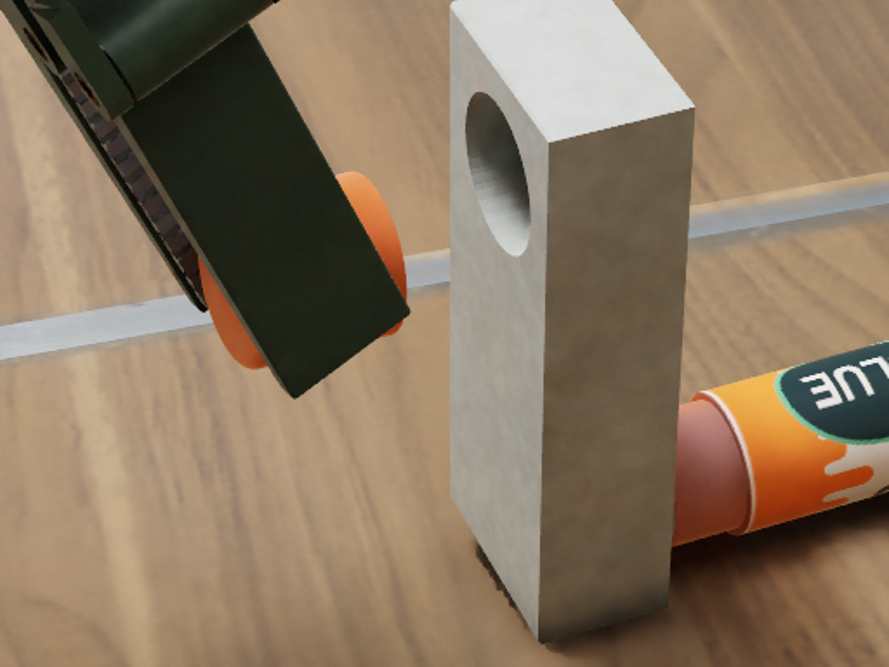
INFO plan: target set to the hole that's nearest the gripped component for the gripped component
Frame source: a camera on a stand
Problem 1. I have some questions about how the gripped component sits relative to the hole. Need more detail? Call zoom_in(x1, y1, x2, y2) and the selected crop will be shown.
zoom_in(250, 0, 720, 470)
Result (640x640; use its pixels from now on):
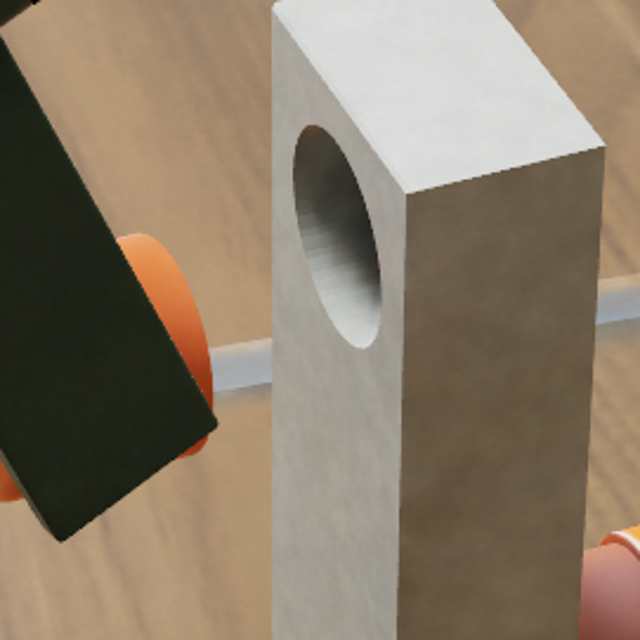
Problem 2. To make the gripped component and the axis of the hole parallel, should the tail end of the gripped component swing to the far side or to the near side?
far side
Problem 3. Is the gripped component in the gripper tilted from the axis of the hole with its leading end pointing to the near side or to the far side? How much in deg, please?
5° to the far side
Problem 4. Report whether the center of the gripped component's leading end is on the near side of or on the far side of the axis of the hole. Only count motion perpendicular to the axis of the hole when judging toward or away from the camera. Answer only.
near side
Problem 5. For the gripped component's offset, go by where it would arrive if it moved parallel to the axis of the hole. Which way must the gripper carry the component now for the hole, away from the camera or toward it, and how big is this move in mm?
Away from the camera, 6 mm.
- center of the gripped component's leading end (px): [164, 344]
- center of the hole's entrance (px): [336, 236]
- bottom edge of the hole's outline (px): [364, 348]
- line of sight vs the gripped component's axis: 69°
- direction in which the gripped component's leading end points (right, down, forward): [0.90, -0.24, 0.38]
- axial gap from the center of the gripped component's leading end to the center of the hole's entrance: 26 mm
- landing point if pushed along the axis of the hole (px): [365, 294]
